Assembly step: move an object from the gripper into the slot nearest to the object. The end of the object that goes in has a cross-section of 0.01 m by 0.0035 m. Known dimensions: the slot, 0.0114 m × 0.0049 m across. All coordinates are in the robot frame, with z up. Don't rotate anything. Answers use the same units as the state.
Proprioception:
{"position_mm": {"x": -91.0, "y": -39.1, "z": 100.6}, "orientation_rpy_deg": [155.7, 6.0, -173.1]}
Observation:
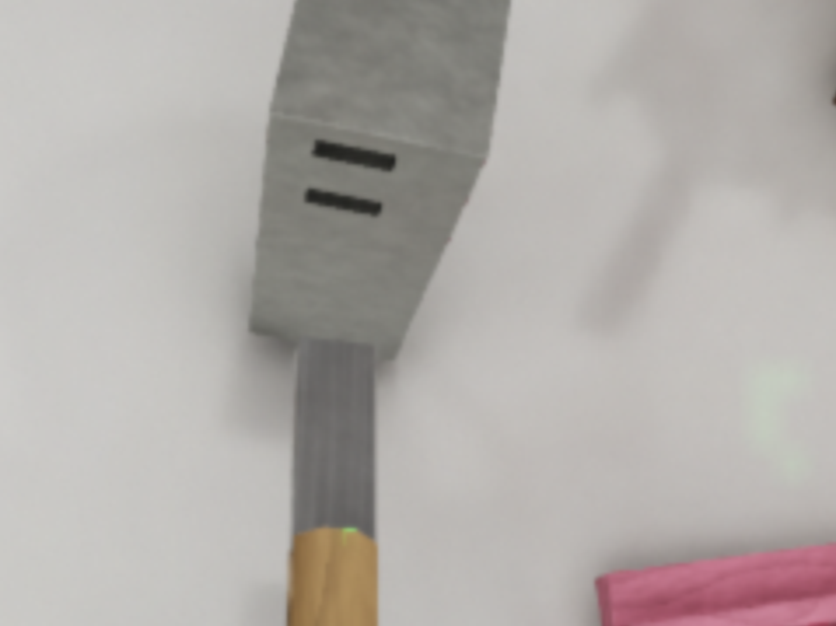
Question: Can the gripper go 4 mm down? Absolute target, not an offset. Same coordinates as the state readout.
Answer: {"x": -91.0, "y": -39.1, "z": 96.6}

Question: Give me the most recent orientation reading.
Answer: [155.7, 6.0, -173.1]
